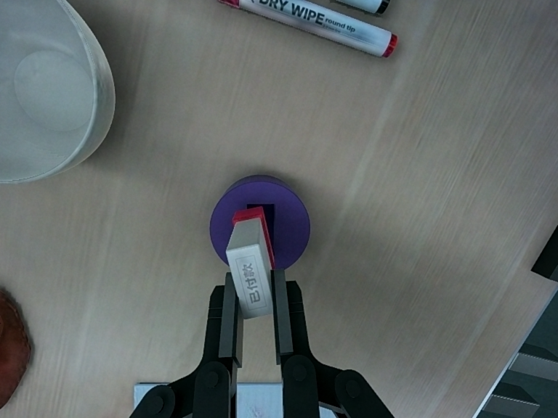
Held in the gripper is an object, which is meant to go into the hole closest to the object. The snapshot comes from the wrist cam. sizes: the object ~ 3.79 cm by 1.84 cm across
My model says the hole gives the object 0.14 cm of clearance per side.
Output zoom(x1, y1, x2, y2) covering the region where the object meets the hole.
zoom(190, 180, 330, 320)
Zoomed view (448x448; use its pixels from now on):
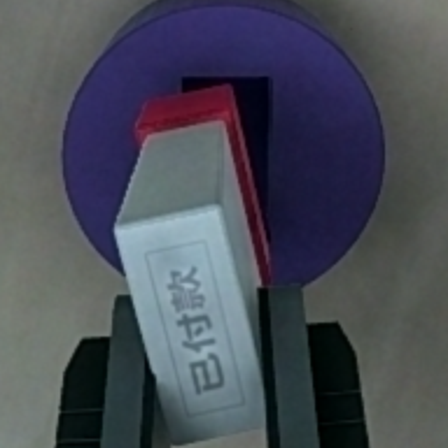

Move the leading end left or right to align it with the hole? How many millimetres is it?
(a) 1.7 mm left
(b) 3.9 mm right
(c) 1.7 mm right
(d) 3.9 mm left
b

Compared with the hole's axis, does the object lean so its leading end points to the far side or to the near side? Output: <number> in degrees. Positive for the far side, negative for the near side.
1

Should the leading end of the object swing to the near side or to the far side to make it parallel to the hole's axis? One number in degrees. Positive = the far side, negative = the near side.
-1

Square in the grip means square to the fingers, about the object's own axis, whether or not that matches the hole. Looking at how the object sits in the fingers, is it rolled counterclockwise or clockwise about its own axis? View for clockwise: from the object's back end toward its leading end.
counterclockwise

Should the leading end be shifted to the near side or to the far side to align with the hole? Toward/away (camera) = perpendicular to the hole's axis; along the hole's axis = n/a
far side

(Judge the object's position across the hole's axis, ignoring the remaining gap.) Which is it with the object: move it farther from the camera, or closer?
Move it farther from the camera, 1.8 mm.

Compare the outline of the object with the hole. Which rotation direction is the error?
Counterclockwise

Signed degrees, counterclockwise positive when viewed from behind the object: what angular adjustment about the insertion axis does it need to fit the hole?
-12

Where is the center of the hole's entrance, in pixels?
(225, 163)

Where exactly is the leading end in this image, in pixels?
(207, 176)

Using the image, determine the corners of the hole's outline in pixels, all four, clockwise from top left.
(177, 77), (272, 76), (271, 243), (180, 245)

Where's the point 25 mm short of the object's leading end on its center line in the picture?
(204, 219)

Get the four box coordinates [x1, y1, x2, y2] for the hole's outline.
[177, 76, 272, 245]

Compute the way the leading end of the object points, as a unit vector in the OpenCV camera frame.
[-0.06, -0.22, 0.97]

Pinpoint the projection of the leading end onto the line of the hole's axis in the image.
(226, 184)

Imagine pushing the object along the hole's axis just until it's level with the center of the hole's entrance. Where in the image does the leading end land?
(208, 155)
